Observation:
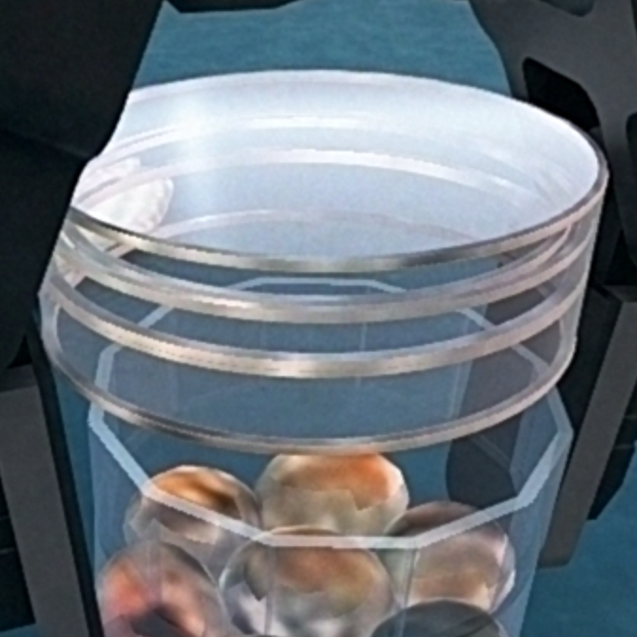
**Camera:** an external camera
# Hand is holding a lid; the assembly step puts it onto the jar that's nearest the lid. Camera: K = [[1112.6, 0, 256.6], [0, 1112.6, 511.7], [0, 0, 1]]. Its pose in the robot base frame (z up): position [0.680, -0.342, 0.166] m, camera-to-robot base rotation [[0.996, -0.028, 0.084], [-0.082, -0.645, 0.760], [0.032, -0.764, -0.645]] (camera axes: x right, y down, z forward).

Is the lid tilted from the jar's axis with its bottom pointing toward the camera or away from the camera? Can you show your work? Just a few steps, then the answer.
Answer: If it were straight, the lid would be seen about 60° from end-on
It's seen about 64° from end-on
Its tail end leans 64 - 60 = 4° away from the camera, so its bottom points toward the camera
Final answer: Toward

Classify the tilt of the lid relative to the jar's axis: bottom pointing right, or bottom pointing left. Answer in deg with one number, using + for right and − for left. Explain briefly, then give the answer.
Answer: Bottom at [306, 315]
10 mm back along its center line: [309, 224]
If it were straight, that would be at [312, 227]
The difference has a component of 4.0 px left
At about 10.02 px/mm, that's 4.0 / 10.02 = 0.4 mm
Its tail end leans asin(0.4 / 10) = 2° that way, so its bottom points right
Final answer: 2

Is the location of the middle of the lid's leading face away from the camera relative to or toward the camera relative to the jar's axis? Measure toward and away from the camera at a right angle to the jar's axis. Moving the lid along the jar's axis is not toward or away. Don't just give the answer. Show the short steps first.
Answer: Bottom at [306, 315], jar at [328, 391]
Gap along the axis ≈ 3.9 mm
Pushed straight on, it lands at [304, 347]
Its miss has a component of 42.0 px away from the camera
Scale that way ≈ 5.19 px/mm
Offset = 42.0 / 5.19 = 8.1 mm
Final answer: Away

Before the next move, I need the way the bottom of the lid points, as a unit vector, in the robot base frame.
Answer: [0.03, -0.07, -1.00]

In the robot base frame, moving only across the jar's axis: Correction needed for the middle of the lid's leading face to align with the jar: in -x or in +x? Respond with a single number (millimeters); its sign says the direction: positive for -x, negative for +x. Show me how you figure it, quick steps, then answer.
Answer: Move right ≈ 2.9 mm, along [0.99, -0.17, 0.00]
Move away from the camera ≈ -8.1 mm, along [0.17, 0.99, 0.00]
x: 2.9 × 0.99 + -8.1 × 0.17 = 1.5 mm
Final answer: -1.5

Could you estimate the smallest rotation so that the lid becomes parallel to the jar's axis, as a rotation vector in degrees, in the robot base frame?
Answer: [4, 2, 0]

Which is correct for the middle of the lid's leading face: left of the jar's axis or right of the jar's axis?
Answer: Left

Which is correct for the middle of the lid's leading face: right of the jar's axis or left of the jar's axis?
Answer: Left
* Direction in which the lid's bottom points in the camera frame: [0.00, 0.81, 0.59]
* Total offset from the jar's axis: 8.6 mm
